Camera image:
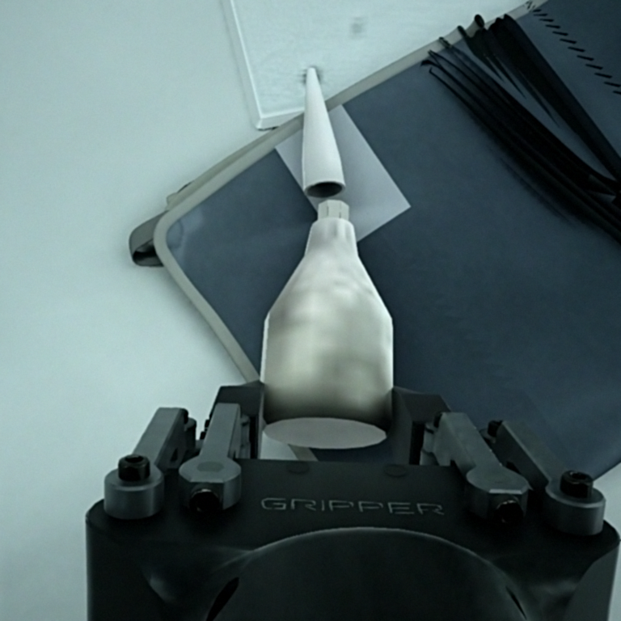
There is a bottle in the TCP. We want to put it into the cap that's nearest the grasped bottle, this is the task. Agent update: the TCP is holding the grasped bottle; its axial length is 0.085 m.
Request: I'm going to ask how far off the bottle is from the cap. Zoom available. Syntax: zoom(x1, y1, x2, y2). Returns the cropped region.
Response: zoom(220, 150, 410, 340)
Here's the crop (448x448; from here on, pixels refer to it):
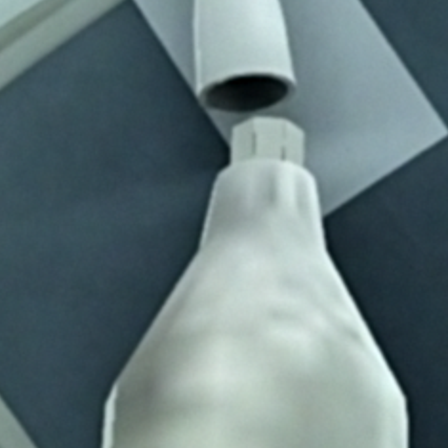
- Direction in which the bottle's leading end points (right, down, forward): [0.05, -0.91, 0.41]

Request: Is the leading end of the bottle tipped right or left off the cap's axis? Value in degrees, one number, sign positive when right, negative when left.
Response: 8

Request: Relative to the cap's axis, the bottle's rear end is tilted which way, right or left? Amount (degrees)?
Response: Left, 8°
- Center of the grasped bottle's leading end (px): (267, 137)
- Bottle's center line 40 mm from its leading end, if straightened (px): (296, 384)
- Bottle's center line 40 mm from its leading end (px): (258, 369)

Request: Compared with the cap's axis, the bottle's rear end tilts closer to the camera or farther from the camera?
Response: Closer

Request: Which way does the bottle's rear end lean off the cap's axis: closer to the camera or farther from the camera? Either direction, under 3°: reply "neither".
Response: Closer
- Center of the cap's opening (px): (246, 94)
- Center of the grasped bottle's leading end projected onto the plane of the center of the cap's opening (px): (262, 94)
